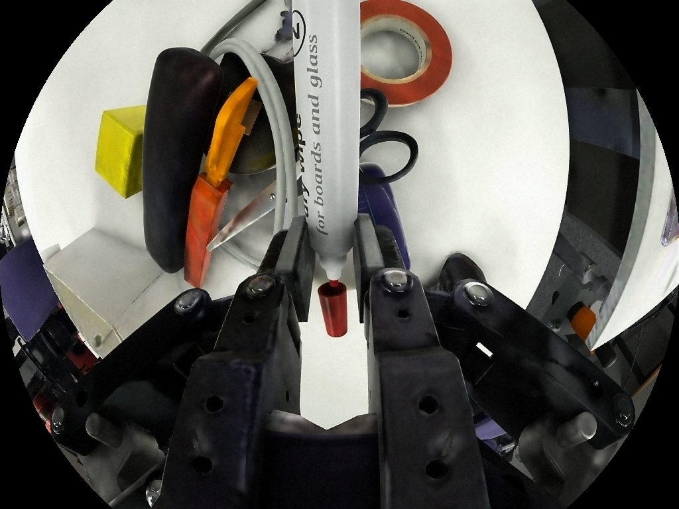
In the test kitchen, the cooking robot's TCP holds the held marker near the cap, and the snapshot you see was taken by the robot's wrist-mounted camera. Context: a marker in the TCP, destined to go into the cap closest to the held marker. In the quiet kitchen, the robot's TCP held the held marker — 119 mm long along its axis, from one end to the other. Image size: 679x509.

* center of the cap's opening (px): (332, 288)
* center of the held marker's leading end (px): (334, 285)
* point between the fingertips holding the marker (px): (332, 235)
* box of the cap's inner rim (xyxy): [319, 282, 344, 295]
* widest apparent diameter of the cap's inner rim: 25 px
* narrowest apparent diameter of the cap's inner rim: 13 px
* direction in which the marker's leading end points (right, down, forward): [0.01, 0.77, 0.64]
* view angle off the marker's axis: 43°
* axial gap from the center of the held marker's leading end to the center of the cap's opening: 7 mm
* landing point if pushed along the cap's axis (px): (335, 296)
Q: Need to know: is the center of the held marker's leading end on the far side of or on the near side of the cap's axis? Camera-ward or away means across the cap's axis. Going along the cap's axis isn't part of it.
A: near side
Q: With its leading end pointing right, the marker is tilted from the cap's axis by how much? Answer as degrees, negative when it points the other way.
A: -3
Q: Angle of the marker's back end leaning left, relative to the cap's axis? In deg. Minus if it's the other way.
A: -3
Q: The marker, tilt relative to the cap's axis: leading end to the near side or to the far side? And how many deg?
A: 15° to the far side
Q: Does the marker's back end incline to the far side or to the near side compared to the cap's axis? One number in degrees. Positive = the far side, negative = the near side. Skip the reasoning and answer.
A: -15
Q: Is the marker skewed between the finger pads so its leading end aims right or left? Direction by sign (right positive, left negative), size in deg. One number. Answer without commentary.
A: -2
